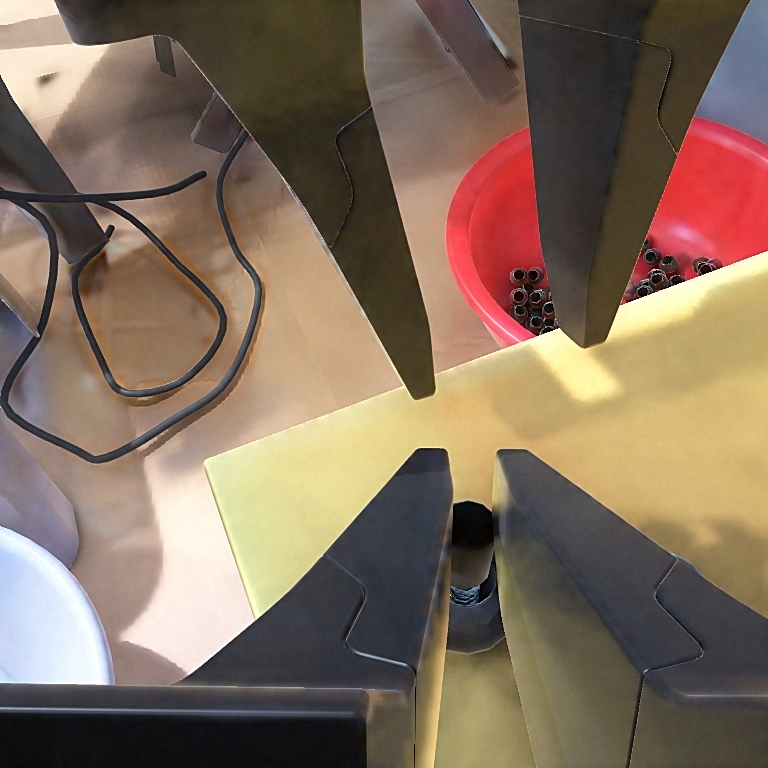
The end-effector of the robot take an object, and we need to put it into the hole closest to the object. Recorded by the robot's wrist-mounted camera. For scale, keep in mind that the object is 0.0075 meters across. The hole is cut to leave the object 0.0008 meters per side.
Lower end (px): (463, 565)
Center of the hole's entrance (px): (465, 575)
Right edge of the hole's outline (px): (496, 578)
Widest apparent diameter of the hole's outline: 61 px
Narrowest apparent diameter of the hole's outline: 57 px
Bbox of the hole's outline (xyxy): [435, 546, 495, 604]
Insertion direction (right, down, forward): [0.05, 0.58, 0.81]
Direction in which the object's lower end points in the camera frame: [0.01, 0.61, 0.79]
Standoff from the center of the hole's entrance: 4.2 mm
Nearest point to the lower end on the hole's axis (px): (466, 563)
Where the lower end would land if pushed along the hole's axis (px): (462, 577)
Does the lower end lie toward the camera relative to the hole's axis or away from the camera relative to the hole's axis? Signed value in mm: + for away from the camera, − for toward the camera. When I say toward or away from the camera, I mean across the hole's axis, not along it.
-0.4
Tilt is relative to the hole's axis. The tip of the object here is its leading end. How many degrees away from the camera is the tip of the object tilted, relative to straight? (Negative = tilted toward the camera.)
-2°
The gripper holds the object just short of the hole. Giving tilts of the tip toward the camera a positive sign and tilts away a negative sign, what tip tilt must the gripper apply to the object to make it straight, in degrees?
-2°
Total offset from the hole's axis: 0.6 mm
